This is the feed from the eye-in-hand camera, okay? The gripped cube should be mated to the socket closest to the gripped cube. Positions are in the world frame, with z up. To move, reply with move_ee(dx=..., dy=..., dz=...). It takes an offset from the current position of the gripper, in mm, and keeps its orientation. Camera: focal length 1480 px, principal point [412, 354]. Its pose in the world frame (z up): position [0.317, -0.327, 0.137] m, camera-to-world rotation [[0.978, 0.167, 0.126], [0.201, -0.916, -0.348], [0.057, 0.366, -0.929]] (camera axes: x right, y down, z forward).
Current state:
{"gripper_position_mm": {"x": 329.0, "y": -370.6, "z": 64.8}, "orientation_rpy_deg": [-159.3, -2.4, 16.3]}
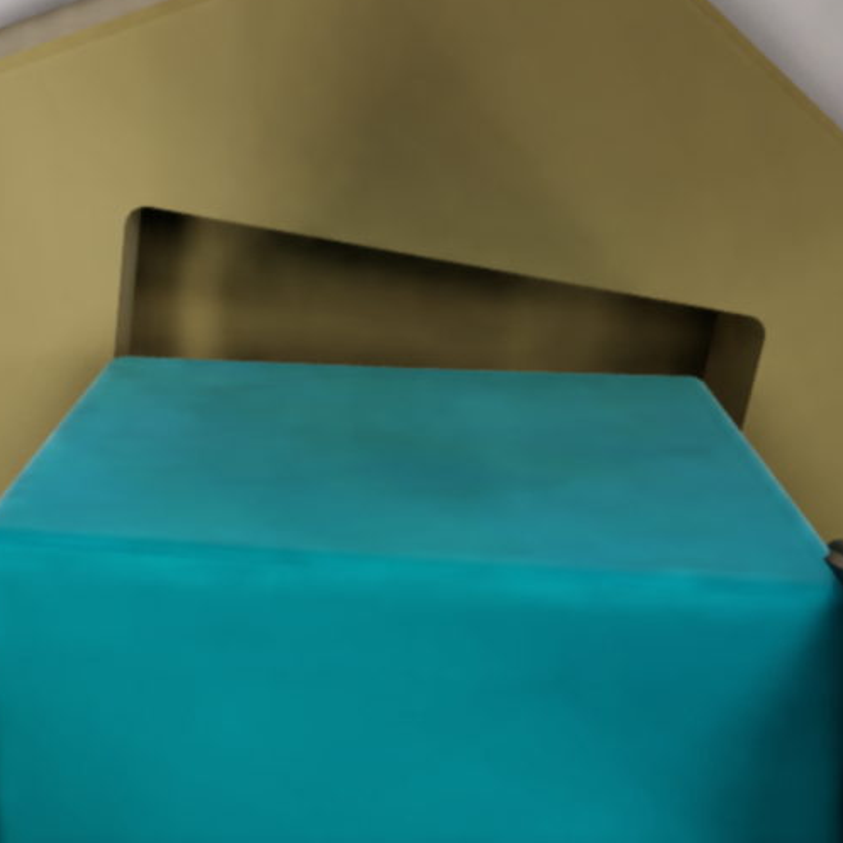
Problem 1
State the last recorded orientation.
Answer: [-159.3, -2.4, 16.3]

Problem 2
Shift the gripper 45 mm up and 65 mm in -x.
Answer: move_ee(dx=-65.0, dy=0.0, dz=45.0)
